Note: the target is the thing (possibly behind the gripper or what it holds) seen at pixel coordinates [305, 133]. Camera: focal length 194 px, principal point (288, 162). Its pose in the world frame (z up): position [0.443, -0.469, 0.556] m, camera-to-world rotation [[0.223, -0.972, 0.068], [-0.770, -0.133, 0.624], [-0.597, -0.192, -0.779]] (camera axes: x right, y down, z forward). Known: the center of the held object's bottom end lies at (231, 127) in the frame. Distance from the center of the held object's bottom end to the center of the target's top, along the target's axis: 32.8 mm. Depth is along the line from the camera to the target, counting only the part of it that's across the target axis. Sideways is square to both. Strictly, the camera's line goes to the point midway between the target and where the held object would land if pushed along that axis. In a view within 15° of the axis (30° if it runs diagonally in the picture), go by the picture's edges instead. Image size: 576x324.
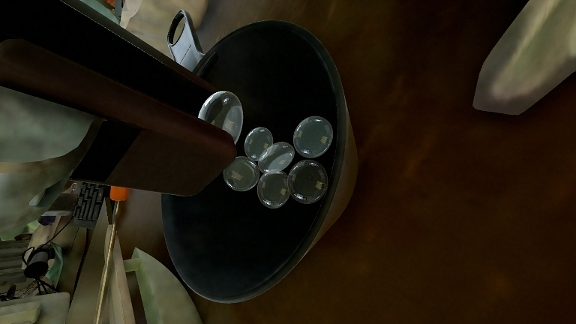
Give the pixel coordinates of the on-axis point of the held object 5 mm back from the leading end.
(215, 122)
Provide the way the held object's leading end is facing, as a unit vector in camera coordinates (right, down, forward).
[0.73, 0.14, 0.67]
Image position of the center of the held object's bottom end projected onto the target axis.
(247, 98)
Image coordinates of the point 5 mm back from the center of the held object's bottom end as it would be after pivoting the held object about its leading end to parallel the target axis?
(216, 121)
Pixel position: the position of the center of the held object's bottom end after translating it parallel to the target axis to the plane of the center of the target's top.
(293, 152)
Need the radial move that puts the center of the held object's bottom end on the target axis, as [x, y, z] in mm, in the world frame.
[8.8, -4.3, 0.0]
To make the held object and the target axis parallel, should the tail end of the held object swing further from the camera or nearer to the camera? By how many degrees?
8 degrees nearer
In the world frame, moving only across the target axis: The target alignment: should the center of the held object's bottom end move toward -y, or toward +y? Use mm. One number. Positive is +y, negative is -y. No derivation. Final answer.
-4.3
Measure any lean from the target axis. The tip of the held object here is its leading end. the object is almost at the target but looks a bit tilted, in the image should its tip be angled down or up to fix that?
its tip should be angled down.
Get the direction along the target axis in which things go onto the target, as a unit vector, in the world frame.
[0.00, 0.00, -1.00]
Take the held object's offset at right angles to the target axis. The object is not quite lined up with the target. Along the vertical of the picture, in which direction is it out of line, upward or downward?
Downward
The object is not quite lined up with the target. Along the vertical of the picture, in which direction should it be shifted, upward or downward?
Upward
